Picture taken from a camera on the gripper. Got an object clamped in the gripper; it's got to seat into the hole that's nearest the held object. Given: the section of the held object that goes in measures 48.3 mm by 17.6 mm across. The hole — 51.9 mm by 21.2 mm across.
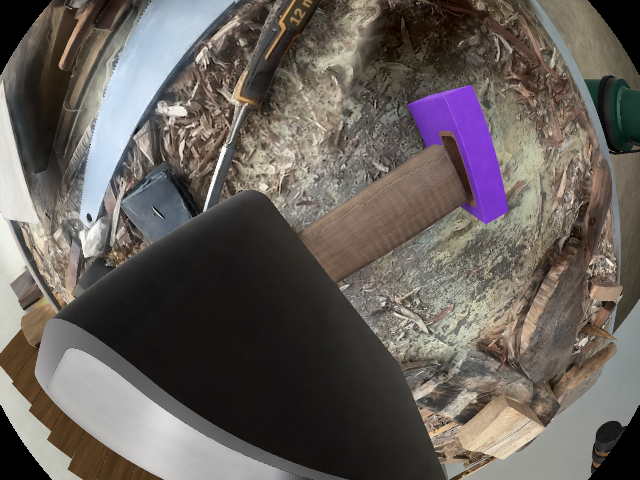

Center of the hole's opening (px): [458, 169]
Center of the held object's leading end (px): [452, 171]
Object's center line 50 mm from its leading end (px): [398, 207]
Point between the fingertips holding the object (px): [309, 261]
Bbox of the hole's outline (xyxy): [440, 135, 475, 204]
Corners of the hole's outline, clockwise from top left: [440, 135], [453, 136], [475, 204], [461, 196]
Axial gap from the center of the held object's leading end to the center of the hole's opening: 4.4 mm
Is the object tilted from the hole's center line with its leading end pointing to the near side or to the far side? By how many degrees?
0°
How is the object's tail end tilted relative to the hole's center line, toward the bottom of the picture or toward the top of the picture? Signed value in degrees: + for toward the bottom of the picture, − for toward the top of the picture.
6
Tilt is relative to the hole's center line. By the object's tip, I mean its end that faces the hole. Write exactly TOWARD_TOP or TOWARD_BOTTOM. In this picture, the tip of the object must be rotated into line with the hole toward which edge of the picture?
TOWARD_BOTTOM
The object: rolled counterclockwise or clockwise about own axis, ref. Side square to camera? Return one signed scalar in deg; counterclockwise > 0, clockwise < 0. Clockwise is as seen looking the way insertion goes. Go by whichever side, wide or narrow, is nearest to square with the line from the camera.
-25
